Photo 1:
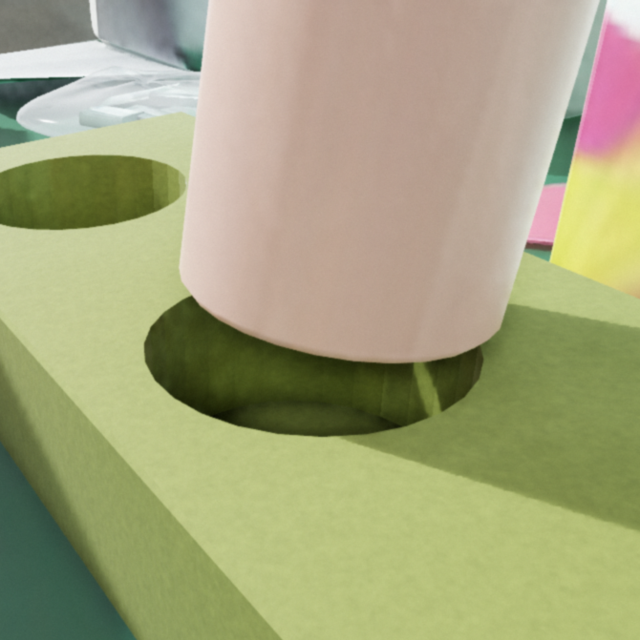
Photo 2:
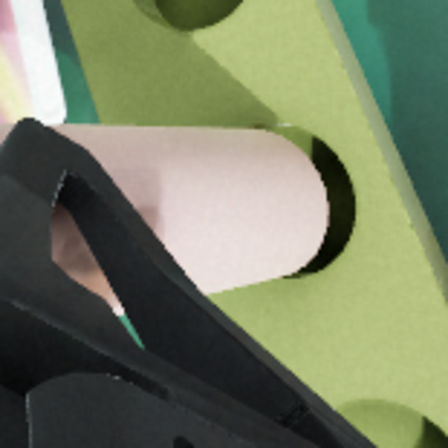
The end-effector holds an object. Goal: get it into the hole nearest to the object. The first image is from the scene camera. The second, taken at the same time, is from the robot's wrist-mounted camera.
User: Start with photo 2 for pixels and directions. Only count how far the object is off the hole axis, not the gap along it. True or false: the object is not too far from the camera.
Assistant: False
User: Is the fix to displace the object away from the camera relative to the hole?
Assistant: No
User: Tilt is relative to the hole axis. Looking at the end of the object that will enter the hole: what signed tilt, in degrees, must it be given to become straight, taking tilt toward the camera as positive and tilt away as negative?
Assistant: -9°
